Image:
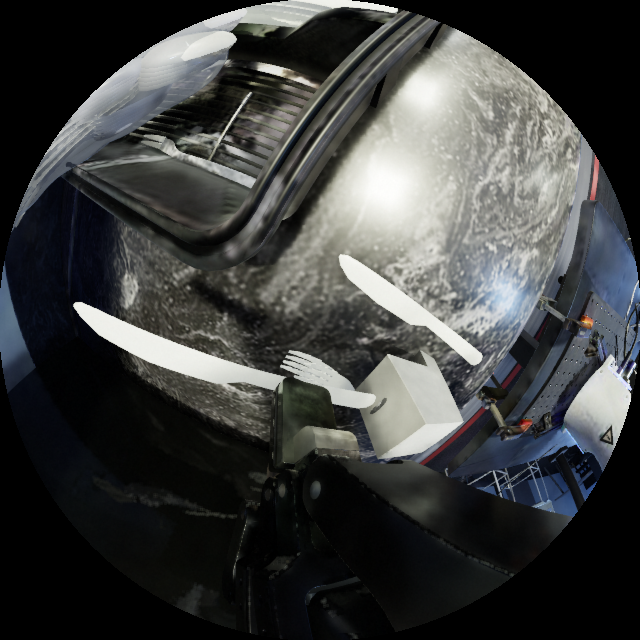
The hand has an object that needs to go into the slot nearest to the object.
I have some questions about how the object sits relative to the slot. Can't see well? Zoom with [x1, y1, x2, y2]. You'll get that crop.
[330, 350, 430, 450]
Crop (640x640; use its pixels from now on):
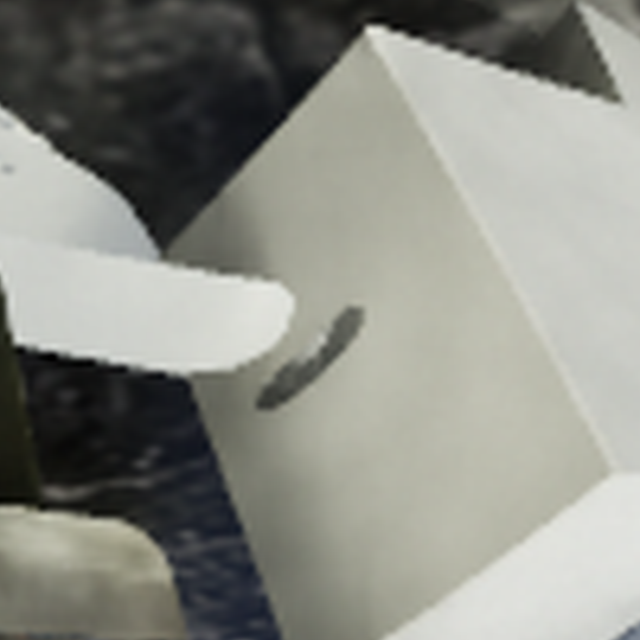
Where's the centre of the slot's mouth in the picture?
(310,363)
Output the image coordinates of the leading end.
(272,337)
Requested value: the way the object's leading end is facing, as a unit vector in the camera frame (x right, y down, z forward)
[0.84, 0.32, 0.43]
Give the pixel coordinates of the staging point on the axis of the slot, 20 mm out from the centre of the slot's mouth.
(127,341)
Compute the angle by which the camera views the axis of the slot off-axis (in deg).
45°
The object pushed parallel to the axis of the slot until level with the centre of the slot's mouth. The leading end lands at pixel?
(295,339)
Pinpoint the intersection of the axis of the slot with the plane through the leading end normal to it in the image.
(287,360)
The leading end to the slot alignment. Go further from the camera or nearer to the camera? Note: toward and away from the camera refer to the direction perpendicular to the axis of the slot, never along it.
Nearer
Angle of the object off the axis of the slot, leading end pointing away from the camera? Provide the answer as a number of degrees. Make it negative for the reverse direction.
1
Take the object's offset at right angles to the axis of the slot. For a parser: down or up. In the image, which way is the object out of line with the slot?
up
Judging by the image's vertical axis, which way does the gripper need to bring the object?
Down
